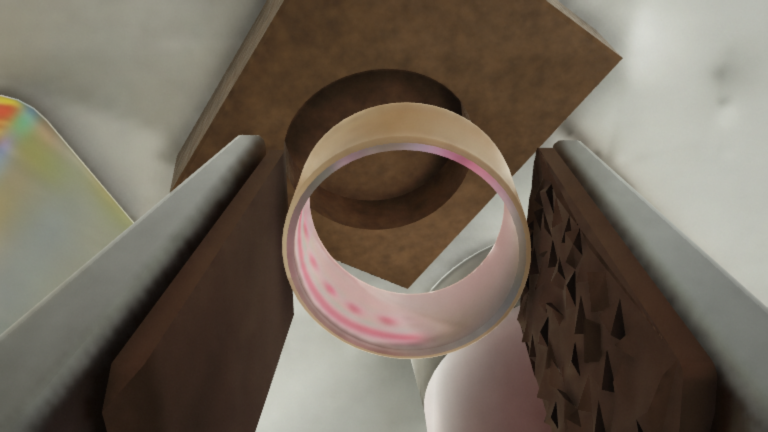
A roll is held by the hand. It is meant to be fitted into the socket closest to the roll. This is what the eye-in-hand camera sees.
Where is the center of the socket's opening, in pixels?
x=379, y=157

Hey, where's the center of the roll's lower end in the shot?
x=405, y=209

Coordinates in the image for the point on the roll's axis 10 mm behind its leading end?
x=404, y=238

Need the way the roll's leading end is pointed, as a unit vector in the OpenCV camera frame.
[0.04, -0.39, 0.92]

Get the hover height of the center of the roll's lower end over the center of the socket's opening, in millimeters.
29.6 mm

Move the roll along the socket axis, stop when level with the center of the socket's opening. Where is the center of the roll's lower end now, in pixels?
x=378, y=108

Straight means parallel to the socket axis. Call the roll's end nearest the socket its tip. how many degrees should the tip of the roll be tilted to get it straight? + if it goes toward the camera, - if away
+18°

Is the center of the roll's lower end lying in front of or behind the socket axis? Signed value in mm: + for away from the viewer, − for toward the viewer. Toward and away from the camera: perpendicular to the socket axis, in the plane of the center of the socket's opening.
-10.6

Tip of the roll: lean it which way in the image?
Left

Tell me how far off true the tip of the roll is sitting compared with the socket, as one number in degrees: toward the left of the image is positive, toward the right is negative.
-7°
